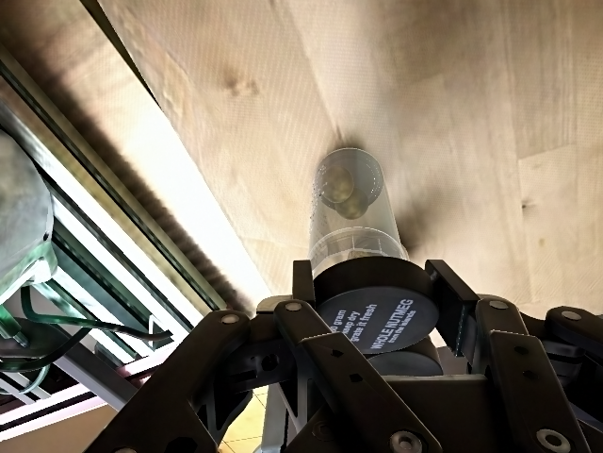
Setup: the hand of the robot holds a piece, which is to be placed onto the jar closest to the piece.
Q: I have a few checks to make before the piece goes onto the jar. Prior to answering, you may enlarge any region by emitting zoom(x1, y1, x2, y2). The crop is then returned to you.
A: zoom(250, 160, 490, 400)
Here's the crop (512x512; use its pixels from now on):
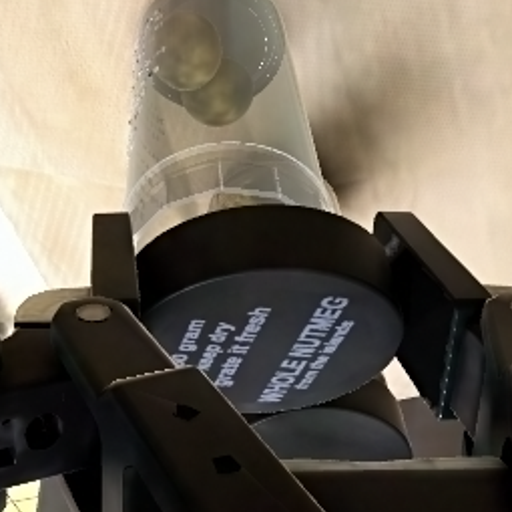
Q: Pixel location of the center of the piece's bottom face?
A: (254, 287)
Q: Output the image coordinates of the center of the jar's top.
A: (231, 272)
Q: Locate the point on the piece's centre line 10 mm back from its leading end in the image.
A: (260, 334)
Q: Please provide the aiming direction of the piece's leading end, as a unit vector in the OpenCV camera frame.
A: [0.00, -0.73, 0.69]
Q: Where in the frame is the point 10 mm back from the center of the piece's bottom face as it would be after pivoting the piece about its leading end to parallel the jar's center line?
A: (259, 327)
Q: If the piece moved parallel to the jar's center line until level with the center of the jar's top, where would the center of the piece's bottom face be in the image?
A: (248, 246)
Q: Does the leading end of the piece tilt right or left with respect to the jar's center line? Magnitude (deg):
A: 0.7 degrees left
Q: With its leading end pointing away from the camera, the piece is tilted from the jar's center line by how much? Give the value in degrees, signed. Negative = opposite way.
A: -12.4
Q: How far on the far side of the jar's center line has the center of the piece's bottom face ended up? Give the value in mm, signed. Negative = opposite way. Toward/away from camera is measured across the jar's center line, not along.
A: -6.7
